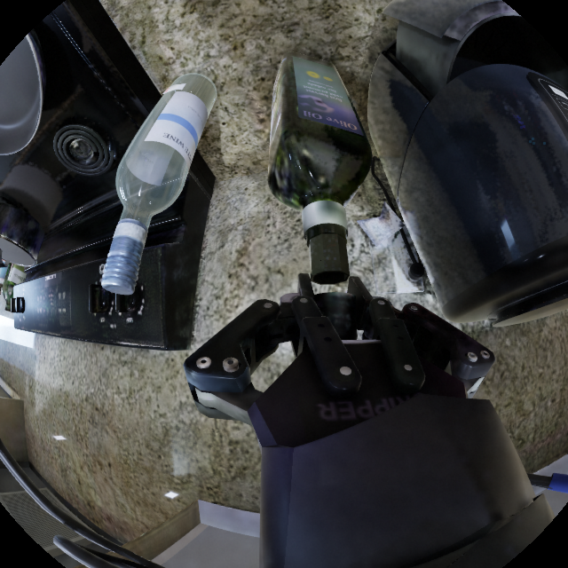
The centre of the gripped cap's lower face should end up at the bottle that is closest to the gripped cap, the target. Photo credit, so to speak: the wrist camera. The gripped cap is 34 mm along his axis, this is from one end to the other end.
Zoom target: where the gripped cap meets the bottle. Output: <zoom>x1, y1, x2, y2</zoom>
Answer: <zoom>270, 260, 370, 360</zoom>
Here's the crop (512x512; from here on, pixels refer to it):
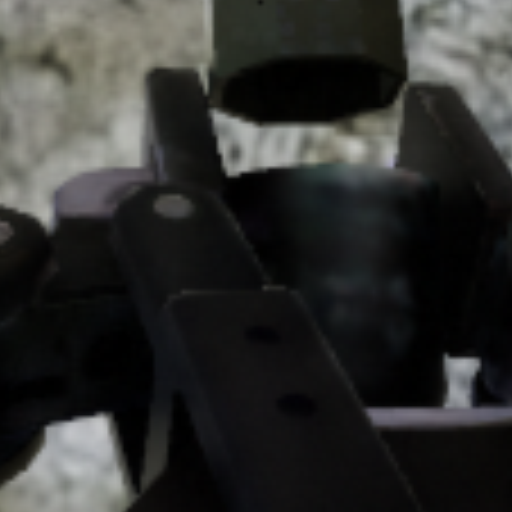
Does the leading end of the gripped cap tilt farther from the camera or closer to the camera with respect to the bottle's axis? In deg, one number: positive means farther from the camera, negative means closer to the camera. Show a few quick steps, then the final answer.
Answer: If it were straight, the gripped cap would be seen about 73° from end-on
It's seen about 76° from end-on
Its tail end leans 76 - 73 = 3° farther from the camera, so its leading end points closer to the camera
Answer: -3
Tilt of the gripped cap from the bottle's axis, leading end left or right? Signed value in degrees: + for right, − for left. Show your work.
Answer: Leading end at (319, 195)
10 mm back along its center line: (321, 273)
If it were straight, that would be at (323, 272)
The difference has a component of 2.7 px left
At about 7.99 px/mm, that's 2.7 / 7.99 = 0.3 mm
Its tail end leans asin(0.3 / 10) = 2° that way, so its leading end points right
Answer: 2
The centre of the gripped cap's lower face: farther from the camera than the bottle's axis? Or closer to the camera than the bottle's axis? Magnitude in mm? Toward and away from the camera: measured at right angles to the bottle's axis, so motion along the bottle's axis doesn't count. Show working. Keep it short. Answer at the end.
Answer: Leading end at (319, 195), bottle at (307, 93)
Gap along the axis ≈ 11.1 mm
Pushed straight on, it lands at (313, 113)
Its miss has a component of 21.2 px farther from the camera
Scale that way ≈ 2.79 px/mm
Offset = 21.2 / 2.79 = 7.6 mm
Answer: 7.6 mm farther
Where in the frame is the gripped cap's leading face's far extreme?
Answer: (320, 222)
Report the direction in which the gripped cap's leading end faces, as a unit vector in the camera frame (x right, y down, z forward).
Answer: [0.02, -0.95, 0.30]
